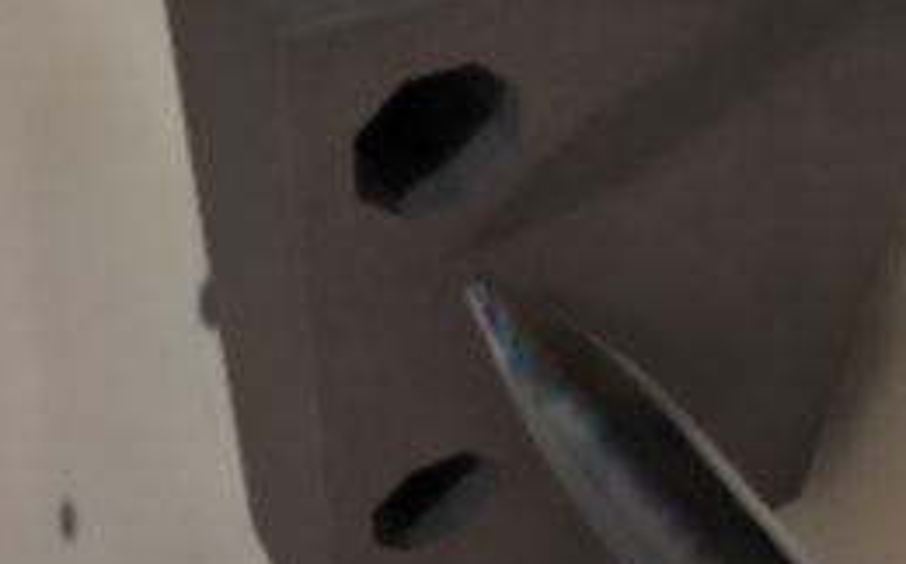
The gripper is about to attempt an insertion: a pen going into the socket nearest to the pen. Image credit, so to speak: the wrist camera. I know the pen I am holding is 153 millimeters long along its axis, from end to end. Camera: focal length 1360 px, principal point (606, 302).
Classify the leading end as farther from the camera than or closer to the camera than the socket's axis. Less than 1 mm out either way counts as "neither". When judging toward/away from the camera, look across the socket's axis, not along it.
Farther
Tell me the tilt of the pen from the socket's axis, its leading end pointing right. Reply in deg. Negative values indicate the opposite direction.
-4
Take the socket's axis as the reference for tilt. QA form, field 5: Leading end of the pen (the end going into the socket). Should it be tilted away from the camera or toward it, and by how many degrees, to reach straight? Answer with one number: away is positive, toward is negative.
-7°
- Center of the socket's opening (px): (439, 144)
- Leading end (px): (474, 277)
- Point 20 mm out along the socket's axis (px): (608, 371)
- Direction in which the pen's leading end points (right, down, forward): [-0.53, -0.55, 0.65]
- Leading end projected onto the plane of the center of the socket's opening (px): (454, 249)
